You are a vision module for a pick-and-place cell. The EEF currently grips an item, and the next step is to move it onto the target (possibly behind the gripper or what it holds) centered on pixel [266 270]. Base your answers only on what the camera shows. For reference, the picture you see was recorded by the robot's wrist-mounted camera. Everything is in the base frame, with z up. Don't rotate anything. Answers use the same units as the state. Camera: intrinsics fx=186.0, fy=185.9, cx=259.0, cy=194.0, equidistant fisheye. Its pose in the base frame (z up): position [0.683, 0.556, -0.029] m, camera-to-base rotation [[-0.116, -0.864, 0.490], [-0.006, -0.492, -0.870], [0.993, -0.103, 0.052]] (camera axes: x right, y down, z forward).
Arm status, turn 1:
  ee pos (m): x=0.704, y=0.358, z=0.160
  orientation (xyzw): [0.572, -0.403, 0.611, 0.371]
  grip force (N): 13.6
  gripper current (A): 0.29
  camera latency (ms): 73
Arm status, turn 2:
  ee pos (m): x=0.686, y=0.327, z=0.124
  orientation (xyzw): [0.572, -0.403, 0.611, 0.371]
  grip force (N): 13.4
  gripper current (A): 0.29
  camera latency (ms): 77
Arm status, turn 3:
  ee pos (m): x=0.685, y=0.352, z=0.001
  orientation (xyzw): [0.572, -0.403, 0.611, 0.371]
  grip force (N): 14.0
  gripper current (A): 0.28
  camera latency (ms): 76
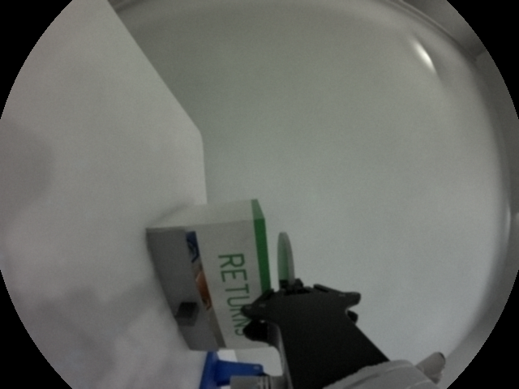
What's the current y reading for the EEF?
0.352 m
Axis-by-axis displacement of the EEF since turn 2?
x=-0.001, y=0.025, z=-0.123
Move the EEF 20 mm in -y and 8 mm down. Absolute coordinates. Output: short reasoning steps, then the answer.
Now at x=0.685, y=0.352, z=0.001
Move by x=0.000, y=-0.020, z=-0.008
x: 0.685 + 0.000 = 0.685
y: 0.352 - 0.020 = 0.332
z: 0.001 - 0.008 = -0.007
Answer: x=0.685, y=0.332, z=-0.007
